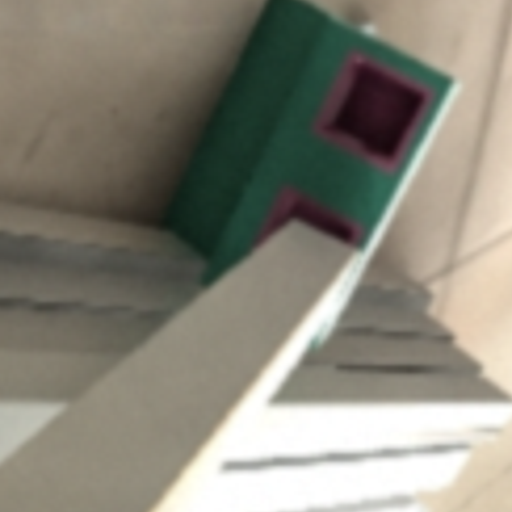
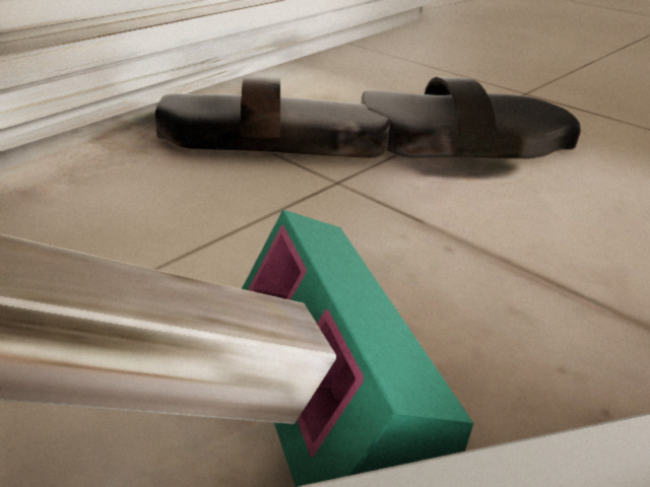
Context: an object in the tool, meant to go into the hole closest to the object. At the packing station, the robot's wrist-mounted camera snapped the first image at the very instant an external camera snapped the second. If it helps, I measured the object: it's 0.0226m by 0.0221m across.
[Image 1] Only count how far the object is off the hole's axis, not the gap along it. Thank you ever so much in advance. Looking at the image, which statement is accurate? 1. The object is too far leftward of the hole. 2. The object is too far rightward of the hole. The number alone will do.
2

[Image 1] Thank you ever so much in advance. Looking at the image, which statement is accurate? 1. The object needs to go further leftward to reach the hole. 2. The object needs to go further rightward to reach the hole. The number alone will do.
1

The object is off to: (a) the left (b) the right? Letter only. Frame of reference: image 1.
b

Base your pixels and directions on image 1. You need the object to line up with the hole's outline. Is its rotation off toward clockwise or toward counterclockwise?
It's off toward counterclockwise.

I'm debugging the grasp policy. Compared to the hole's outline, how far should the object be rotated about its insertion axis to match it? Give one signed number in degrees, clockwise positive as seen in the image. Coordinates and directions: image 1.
2.2°

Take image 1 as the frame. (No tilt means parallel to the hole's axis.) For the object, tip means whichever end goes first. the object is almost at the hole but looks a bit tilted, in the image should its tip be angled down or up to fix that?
its tip should be angled down.

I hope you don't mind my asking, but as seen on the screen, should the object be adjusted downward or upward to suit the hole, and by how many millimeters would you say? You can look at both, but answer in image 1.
Upward, 4 mm

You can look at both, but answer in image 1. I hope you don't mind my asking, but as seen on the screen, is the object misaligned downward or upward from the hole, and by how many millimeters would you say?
Downward, 4 mm

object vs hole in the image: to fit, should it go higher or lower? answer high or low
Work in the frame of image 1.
high
